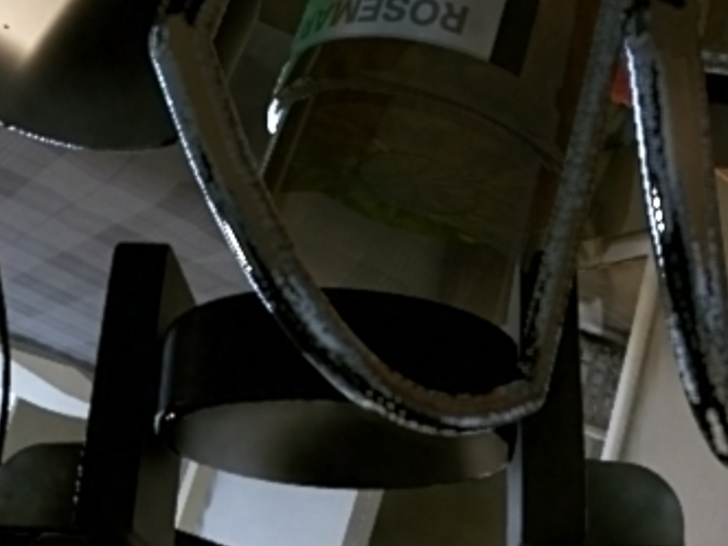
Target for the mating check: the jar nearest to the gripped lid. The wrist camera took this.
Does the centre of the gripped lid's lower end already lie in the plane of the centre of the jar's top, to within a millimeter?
No
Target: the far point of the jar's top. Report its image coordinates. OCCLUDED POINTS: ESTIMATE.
[397, 229]
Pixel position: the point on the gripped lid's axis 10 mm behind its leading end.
[338, 432]
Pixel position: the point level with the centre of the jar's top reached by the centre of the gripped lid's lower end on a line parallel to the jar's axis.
[399, 175]
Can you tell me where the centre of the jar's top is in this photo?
[414, 180]
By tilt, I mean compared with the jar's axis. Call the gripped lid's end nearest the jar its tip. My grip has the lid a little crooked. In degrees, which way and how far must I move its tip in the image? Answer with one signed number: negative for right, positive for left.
-13°
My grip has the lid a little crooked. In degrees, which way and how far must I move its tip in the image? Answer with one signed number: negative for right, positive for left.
-13°
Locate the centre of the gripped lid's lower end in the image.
[342, 356]
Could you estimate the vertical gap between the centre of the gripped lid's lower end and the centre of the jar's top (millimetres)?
26.1 mm
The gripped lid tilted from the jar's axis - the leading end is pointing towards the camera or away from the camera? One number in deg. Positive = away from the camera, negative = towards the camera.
6
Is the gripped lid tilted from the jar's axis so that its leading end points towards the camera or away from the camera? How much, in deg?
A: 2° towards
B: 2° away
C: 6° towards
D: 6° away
D
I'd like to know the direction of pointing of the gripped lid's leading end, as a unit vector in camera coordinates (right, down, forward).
[0.03, -0.90, 0.43]
